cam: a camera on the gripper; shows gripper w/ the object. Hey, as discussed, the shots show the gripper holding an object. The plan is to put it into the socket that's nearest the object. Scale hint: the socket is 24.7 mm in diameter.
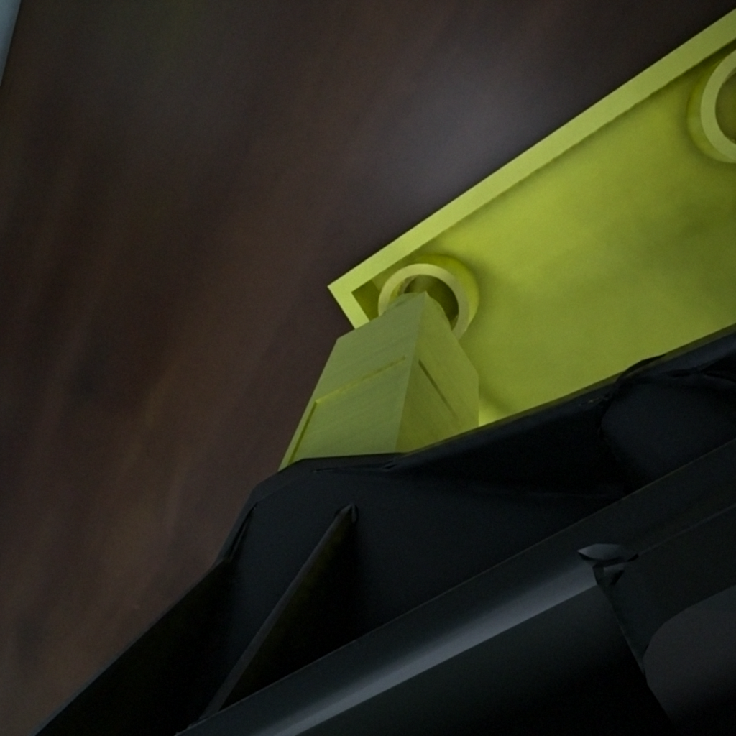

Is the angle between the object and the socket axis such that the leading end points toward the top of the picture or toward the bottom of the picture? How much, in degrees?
up, 10 degrees
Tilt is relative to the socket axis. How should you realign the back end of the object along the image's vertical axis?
Tilt it up
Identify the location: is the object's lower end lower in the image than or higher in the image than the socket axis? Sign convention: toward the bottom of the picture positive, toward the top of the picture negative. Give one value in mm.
+0.8
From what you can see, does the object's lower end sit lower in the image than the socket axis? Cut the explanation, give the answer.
yes
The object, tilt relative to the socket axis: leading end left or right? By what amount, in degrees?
left, 8 degrees
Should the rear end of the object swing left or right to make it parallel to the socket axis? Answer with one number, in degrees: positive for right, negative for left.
-8
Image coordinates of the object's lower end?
(414, 321)
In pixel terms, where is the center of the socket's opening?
(422, 310)
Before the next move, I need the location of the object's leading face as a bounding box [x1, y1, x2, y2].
[383, 291, 446, 349]
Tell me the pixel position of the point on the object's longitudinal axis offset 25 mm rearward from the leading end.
(407, 355)
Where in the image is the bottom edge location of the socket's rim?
(421, 345)
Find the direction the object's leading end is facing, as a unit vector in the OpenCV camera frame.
[0.15, -0.47, 0.87]
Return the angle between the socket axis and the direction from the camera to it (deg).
18 degrees
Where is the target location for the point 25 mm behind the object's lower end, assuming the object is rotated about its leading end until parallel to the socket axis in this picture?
(395, 341)
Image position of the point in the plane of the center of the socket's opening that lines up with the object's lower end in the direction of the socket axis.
(423, 312)
